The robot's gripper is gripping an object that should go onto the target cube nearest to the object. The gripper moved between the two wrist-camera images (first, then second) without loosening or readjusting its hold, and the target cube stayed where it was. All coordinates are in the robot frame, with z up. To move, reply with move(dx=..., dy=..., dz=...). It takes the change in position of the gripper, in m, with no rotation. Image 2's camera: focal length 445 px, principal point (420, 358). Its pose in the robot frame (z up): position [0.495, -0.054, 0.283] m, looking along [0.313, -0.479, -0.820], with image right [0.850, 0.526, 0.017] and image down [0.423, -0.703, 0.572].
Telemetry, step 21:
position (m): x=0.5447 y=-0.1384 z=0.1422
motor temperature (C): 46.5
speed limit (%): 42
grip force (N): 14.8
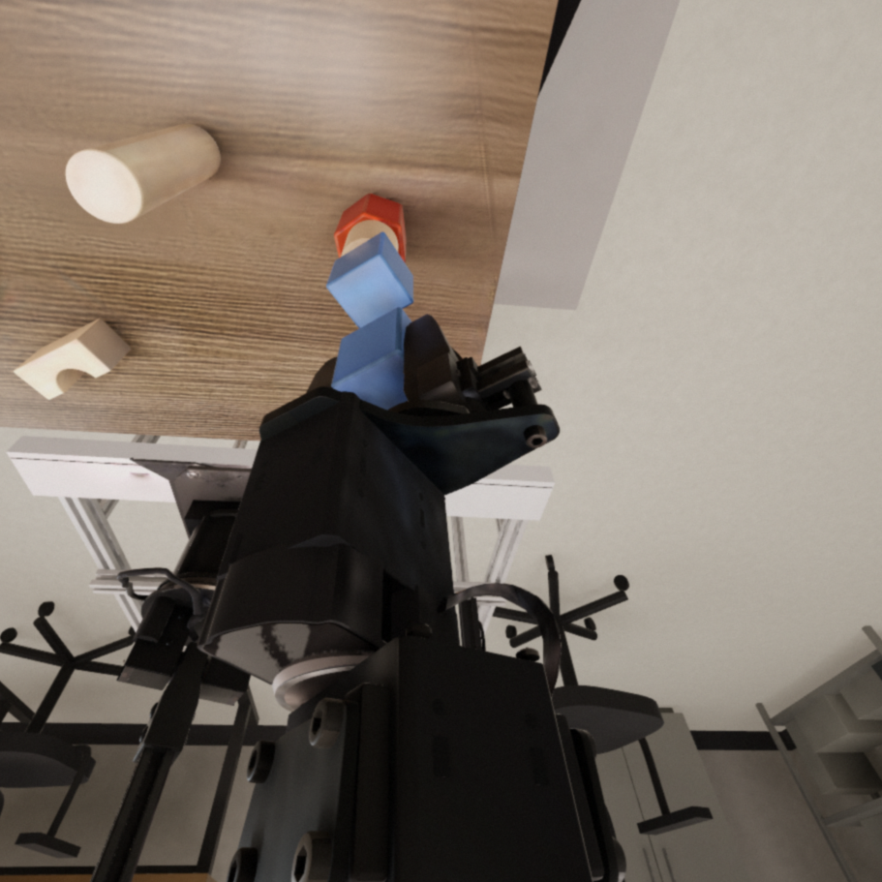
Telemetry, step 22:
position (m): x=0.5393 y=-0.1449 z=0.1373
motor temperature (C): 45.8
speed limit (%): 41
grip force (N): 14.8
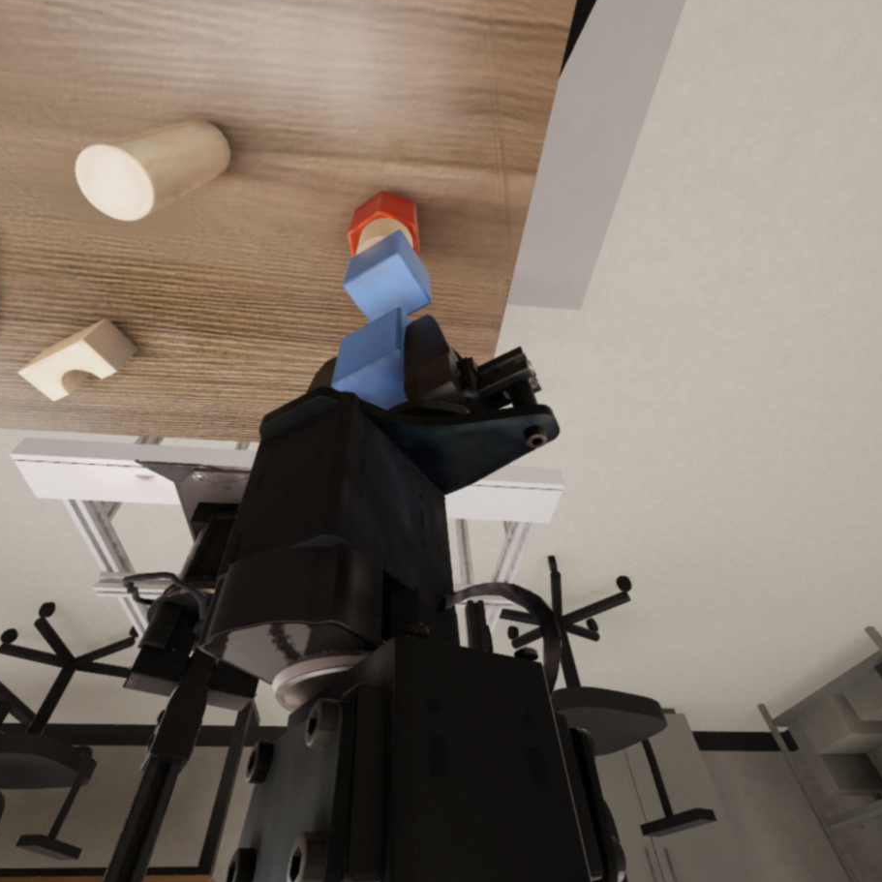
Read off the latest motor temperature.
45.8 C

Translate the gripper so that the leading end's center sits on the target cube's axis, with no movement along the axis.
move(dx=-0.0079, dy=0.0100, dz=0.0000)

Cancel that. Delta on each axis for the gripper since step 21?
x=-0.0054 y=-0.0065 z=-0.0049
